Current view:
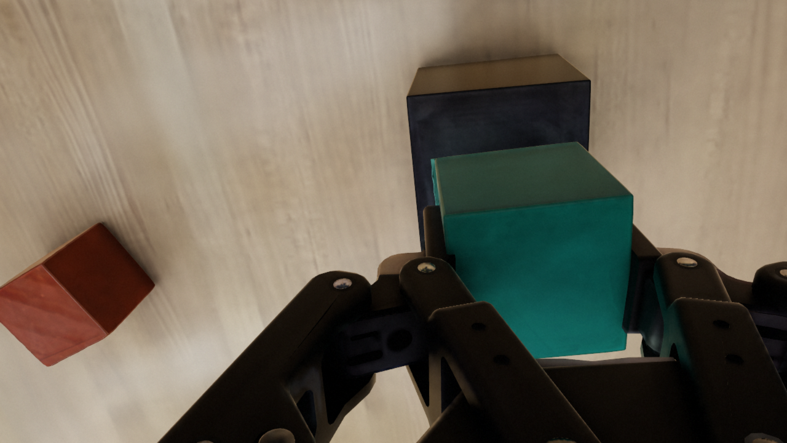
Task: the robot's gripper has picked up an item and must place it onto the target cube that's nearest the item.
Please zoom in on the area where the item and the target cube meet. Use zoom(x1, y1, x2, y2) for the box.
zoom(240, 0, 620, 380)
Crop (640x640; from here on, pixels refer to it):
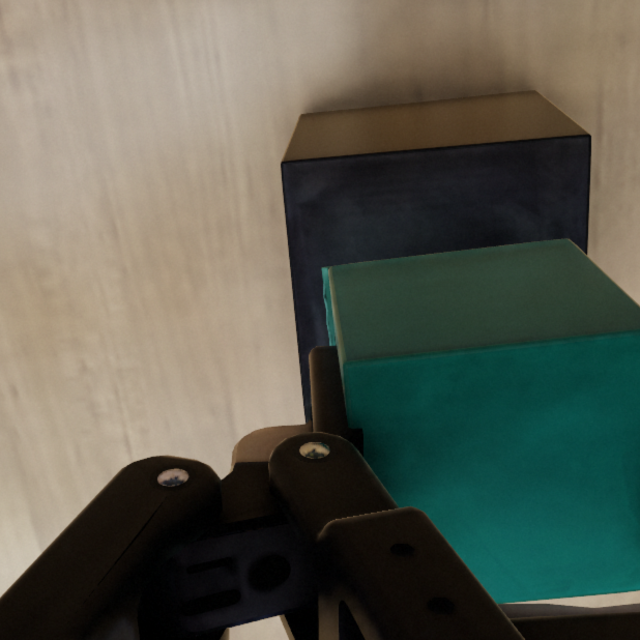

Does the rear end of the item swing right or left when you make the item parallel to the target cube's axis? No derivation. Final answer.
Left

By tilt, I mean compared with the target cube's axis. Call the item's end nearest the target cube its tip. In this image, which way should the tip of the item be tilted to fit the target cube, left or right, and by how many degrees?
Right, 5 degrees

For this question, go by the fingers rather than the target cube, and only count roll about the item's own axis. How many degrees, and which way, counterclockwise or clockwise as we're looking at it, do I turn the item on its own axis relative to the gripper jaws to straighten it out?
5 degrees clockwise

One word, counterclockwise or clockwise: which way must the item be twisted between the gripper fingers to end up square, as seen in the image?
clockwise

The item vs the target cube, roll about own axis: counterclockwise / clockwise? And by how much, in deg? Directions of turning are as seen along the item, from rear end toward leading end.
Counterclockwise, 1°

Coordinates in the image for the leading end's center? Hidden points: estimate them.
[448, 363]

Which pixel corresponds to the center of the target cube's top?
[436, 293]

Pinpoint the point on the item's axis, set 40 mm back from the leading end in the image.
[492, 467]

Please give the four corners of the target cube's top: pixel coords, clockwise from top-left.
[278, 160], [594, 133], [582, 415], [304, 428]

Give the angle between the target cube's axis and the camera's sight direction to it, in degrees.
21°

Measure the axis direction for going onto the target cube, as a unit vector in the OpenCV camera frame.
[0.10, -0.42, 0.90]

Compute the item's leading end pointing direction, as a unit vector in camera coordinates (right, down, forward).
[0.02, -0.41, 0.91]

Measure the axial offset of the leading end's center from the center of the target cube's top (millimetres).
37.1 mm

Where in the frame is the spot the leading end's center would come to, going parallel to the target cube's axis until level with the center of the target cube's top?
[434, 296]
